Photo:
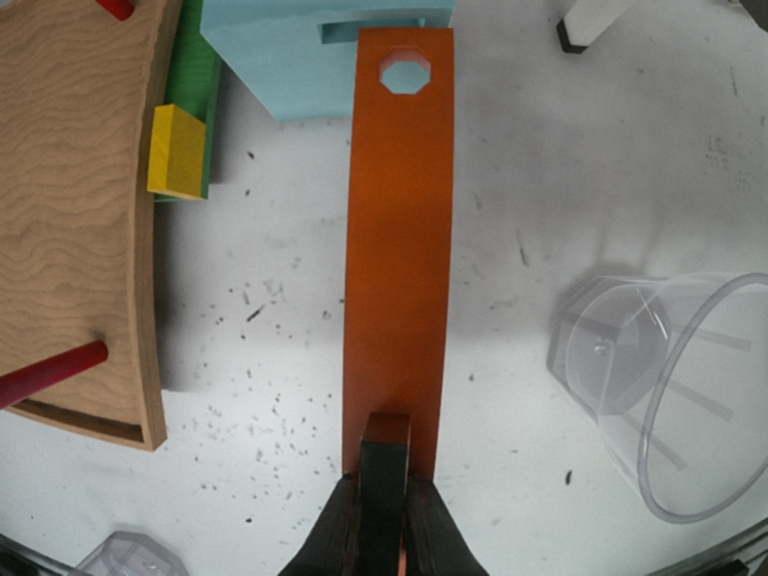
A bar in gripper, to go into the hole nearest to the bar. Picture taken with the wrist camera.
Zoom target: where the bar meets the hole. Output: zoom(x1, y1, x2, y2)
zoom(140, 0, 580, 440)
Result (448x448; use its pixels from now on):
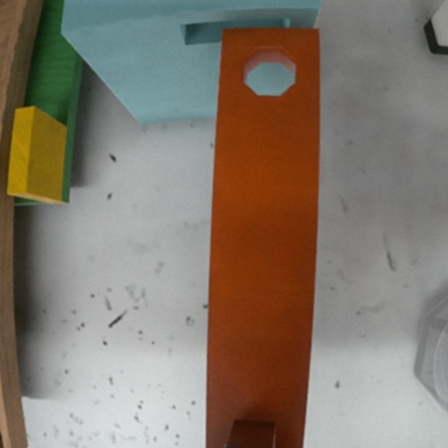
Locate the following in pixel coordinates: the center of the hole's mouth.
(235, 31)
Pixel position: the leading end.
(271, 34)
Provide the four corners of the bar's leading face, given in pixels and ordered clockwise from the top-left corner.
(222, 27), (319, 28), (317, 43), (226, 42)
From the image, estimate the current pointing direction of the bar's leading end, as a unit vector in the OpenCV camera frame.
[0.04, -0.99, -0.09]
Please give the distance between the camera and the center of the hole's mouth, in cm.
11.2 cm
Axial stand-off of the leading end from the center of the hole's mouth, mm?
2 mm
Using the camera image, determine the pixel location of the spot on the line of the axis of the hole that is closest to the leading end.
(235, 37)
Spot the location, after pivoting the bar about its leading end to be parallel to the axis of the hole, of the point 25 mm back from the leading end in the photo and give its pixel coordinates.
(278, 122)
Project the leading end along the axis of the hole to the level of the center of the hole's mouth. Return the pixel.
(270, 28)
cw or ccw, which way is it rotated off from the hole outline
ccw
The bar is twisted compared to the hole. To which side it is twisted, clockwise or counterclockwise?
Counterclockwise
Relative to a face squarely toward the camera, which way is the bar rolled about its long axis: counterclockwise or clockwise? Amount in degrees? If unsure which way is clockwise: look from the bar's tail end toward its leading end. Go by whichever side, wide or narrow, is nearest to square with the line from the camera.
4 degrees counterclockwise
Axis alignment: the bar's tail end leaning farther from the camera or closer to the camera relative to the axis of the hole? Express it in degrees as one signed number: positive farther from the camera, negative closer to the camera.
-1
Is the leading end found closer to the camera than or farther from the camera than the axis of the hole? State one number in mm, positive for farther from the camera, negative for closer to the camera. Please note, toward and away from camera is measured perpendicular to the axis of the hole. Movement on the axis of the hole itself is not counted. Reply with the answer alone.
0
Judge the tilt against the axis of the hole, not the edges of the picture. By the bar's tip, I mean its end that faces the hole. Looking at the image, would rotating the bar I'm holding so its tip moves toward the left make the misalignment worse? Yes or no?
No
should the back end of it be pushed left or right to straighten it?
right
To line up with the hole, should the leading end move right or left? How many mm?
9 mm left
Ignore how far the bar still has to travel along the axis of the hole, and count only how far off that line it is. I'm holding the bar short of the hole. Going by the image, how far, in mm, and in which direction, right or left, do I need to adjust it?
9 mm, left
